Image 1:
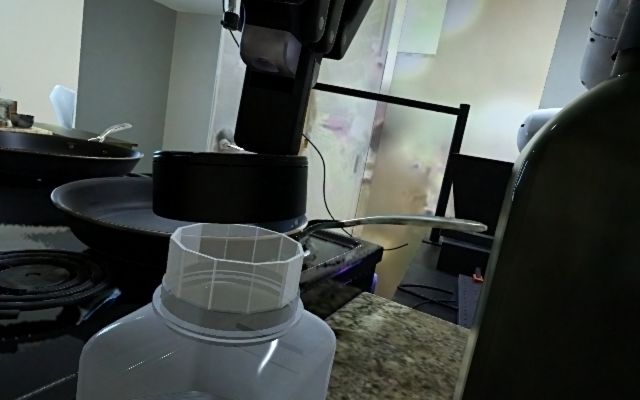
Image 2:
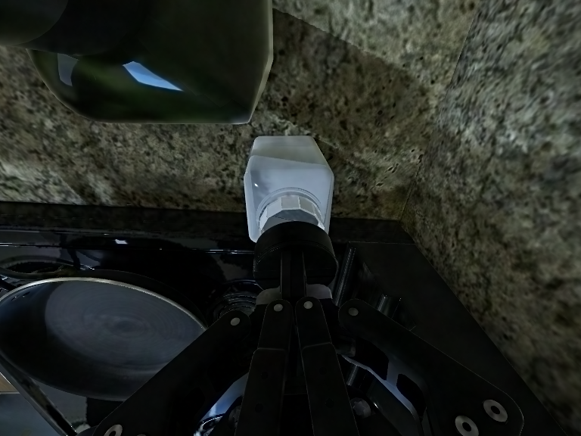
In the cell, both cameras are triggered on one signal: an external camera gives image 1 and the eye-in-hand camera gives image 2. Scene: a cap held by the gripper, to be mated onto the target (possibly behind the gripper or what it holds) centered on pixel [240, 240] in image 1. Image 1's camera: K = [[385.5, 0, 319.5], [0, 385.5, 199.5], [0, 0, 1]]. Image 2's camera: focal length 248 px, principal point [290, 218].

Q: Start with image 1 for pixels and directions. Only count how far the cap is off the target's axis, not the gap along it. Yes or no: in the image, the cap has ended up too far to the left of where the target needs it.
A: Yes

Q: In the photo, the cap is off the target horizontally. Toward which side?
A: The left side

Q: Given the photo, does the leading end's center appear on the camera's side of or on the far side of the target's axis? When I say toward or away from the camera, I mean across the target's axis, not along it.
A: far side

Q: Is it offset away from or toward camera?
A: Away

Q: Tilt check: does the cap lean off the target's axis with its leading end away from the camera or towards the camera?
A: towards

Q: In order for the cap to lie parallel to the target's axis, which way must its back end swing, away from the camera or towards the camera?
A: towards

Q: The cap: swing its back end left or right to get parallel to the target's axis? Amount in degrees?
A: 7.1 degrees right

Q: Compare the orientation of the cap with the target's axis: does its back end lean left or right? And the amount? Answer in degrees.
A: 7.1 degrees left

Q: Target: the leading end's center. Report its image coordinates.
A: [232, 211]

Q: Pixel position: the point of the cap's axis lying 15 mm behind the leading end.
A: [233, 171]

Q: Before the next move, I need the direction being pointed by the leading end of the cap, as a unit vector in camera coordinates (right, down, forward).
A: [-0.04, 0.99, 0.12]

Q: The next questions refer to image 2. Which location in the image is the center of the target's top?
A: [291, 236]

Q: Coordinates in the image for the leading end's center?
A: [293, 250]

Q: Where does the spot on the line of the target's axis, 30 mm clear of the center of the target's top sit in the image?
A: [294, 263]

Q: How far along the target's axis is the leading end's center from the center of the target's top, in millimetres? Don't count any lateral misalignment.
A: 10.3 mm

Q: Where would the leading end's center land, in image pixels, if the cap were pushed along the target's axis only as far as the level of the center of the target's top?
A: [292, 241]

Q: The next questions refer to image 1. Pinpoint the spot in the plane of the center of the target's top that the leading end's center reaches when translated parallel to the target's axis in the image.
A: [228, 237]

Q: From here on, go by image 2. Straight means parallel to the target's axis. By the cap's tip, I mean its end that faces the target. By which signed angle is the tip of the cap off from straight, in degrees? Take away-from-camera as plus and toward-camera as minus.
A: -8.1°

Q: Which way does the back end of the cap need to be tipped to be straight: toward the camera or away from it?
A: The back end needs to be tipped toward the camera.
